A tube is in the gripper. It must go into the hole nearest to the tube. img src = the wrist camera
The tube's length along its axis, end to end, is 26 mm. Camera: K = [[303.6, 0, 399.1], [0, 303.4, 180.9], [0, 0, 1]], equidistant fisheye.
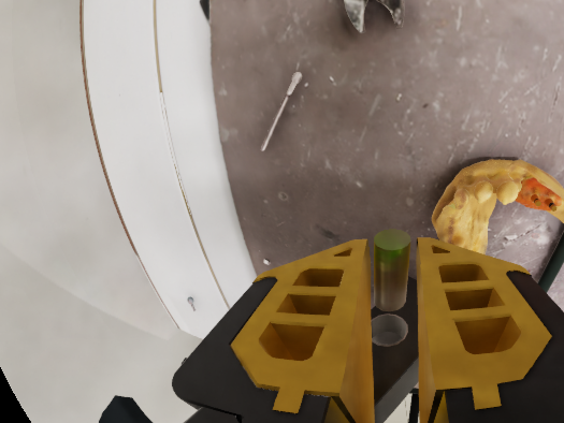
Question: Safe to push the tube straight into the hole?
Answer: No. Shift the tube 0.0045 m away from the camera. Then push it straight in.
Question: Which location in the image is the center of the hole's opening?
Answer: [387, 329]
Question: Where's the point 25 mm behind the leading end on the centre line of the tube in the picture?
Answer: [391, 242]
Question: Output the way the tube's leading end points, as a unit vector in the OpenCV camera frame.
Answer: [-0.04, 0.92, 0.39]
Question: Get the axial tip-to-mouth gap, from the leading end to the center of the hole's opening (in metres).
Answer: 0.0235 m
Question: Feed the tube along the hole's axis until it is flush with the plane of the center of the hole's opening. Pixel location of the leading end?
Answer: [388, 338]
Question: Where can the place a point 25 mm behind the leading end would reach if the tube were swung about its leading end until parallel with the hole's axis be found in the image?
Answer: [391, 243]
